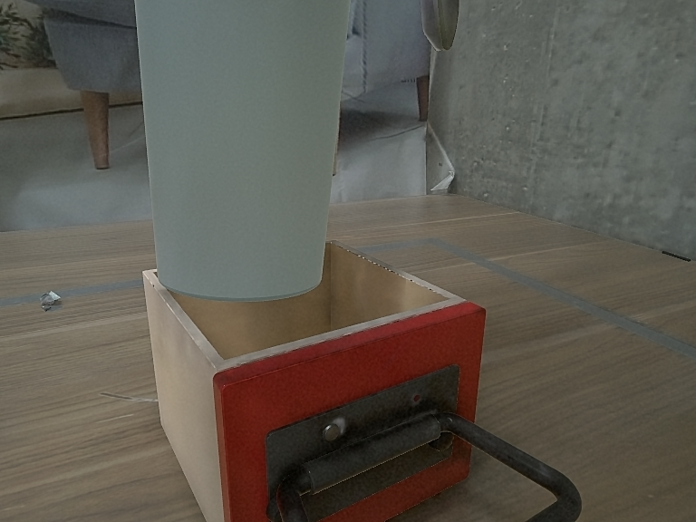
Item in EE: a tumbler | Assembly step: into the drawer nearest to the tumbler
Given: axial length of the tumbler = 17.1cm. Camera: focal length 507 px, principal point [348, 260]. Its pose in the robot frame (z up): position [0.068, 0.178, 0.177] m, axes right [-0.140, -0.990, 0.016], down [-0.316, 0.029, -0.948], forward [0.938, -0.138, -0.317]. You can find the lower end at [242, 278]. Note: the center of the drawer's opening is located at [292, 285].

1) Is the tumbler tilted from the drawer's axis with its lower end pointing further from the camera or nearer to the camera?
nearer
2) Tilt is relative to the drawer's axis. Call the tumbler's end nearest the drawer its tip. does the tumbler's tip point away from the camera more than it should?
no
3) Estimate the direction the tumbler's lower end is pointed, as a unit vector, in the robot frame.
[-0.08, 0.06, -0.99]
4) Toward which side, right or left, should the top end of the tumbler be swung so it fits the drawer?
left
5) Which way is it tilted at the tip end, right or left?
left
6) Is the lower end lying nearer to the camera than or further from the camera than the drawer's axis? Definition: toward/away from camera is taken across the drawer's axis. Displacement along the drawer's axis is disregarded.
nearer
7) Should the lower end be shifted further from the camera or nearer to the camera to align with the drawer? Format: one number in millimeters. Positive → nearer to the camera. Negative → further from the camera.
-2
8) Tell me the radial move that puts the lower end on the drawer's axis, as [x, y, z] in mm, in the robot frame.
[2.7, -22.8, 0.0]
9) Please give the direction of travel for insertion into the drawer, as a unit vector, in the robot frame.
[0.00, 0.00, -1.00]
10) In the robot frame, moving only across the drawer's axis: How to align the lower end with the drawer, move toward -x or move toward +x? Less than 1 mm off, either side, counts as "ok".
+x
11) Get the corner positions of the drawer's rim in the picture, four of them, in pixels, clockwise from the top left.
[152, 271], [331, 242], [451, 300], [223, 361]
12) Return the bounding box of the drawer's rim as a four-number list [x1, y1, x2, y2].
[152, 242, 451, 361]
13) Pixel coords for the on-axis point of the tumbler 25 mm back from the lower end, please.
[243, 224]
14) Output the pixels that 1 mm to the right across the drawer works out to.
2.1
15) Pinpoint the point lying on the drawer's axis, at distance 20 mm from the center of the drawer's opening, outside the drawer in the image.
[291, 244]
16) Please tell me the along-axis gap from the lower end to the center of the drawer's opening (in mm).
5 mm
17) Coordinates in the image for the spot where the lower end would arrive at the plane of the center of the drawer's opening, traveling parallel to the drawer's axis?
[242, 289]
